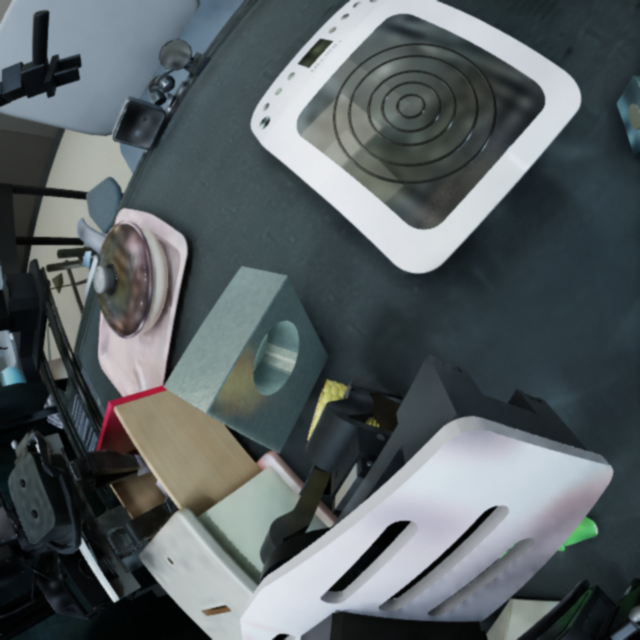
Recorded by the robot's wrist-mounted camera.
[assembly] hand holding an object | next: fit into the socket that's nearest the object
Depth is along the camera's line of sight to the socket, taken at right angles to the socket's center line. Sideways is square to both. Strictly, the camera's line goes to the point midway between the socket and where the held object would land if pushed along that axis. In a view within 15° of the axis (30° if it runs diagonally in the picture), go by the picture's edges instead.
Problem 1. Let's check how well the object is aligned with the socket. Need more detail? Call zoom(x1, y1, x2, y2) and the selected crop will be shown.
zoom(180, 300, 430, 550)
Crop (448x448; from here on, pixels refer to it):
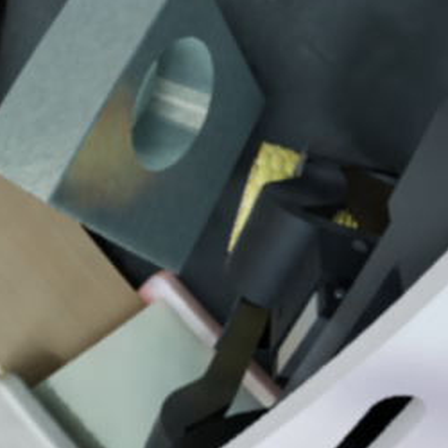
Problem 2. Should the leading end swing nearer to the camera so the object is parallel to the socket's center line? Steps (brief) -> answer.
If it were straight, the object would be seen about 69° from end-on
It's seen about 89° from end-on
Its back end leans 89 - 69 = 20° further from the camera, so its leading end points nearer to the camera
=> no
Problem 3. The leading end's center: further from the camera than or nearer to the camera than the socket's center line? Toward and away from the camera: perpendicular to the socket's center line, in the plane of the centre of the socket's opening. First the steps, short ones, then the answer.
Leading end at (242, 204), socket at (175, 105)
Gap along the axis ≈ 25.9 mm
Pushed straight in, it lands at (168, 173)
Its miss has a component of 18.7 px further from the camera
Scale that way ≈ 1.65 px/mm
Offset = 18.7 / 1.65 = 11.3 mm
=> further
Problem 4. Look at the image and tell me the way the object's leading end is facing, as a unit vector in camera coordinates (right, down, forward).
[-0.96, -0.26, 0.08]
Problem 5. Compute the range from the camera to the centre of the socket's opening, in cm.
17.4 cm
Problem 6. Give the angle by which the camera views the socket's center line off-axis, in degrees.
60 degrees
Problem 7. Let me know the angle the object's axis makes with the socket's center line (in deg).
21 degrees
